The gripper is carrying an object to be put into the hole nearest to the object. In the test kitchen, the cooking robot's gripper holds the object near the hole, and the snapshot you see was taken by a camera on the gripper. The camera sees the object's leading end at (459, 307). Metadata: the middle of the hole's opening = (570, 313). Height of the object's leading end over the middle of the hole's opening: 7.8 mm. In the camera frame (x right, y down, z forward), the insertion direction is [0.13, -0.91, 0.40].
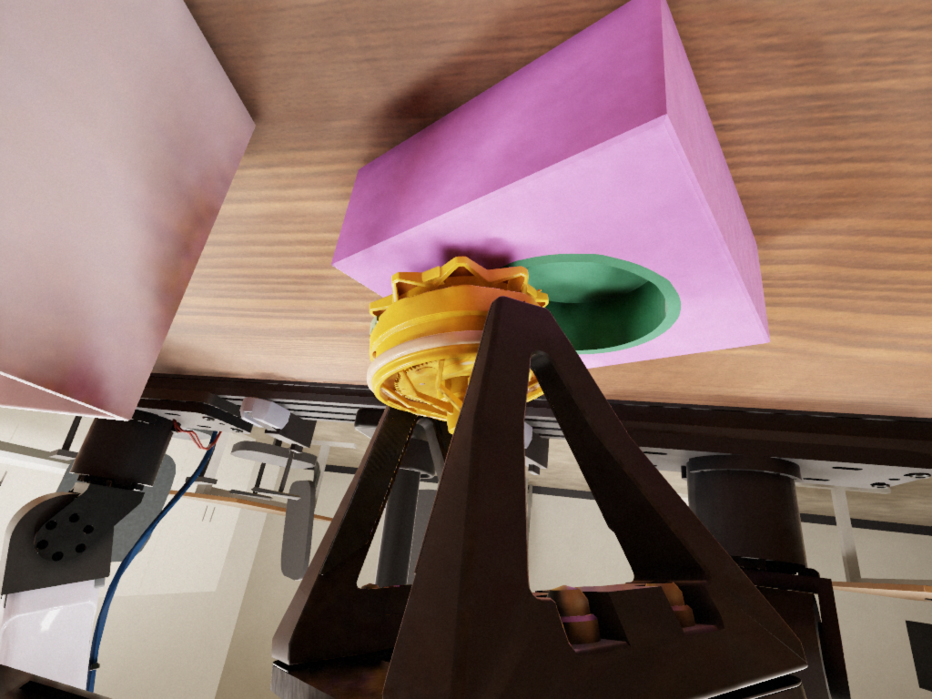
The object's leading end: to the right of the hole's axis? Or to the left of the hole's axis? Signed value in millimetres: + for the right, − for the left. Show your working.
Leading end at (459, 307), hole at (570, 313)
Gap along the axis ≈ 7.8 mm
Pushed straight in, it lands at (462, 283)
Its miss has a component of 110.1 px to the left
Scale that way ≈ 3.34 px/mm
Offset = 110.1 / 3.34 = 33.0 mm
So: -33.0
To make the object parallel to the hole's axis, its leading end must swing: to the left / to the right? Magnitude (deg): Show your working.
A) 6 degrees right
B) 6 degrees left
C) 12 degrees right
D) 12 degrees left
Leading end at (459, 307)
20 mm back along its center line: (463, 372)
If it were straight, that would be at (448, 372)
The difference has a component of 14.7 px to the right
At about 3.7 px/mm, that's 14.7 / 3.7 = 4.0 mm
Its rear end leans asin(4.0 / 20) = 12° that way, so its leading end points to the left
So: C
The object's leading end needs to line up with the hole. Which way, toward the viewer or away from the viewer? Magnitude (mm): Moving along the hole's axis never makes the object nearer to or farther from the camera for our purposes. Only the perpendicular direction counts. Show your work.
Leading end at (459, 307), hole at (570, 313)
Gap along the axis ≈ 7.8 mm
Pushed straight in, it lands at (462, 283)
Its miss has a component of 20.0 px toward the viewer
Scale that way ≈ 1.68 px/mm
Offset = 20.0 / 1.68 = 11.9 mm
So: away, 11.9 mm
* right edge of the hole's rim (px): (662, 321)
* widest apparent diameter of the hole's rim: 185 px
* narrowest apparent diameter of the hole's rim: 88 px
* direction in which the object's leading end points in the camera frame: [-0.07, -0.91, 0.41]
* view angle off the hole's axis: 61 degrees
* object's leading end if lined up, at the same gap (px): (569, 335)
